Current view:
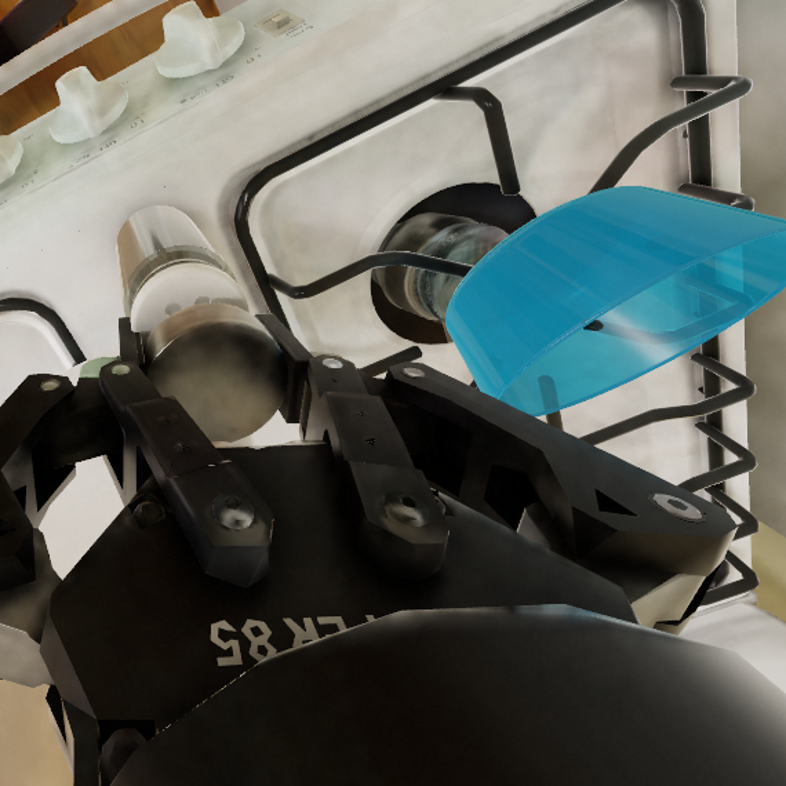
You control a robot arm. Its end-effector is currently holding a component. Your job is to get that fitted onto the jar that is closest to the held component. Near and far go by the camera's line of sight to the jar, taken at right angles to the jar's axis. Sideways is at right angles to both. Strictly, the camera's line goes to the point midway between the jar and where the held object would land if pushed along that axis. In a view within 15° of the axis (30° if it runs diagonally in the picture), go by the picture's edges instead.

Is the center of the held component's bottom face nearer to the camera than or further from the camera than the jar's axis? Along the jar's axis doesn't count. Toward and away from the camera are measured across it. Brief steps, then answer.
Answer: Leading end at (206, 363), jar at (191, 325)
Gap along the axis ≈ 5.7 mm
Pushed straight on, it lands at (202, 354)
Its miss has a component of 31.7 px further from the camera
Scale that way ≈ 2.65 px/mm
Offset = 31.7 / 2.65 = 12.0 mm
Answer: further
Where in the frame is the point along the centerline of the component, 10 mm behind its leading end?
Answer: (213, 380)
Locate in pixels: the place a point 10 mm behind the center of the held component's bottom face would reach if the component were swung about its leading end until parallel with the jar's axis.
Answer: (213, 380)
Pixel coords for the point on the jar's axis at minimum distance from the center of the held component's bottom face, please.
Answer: (194, 332)
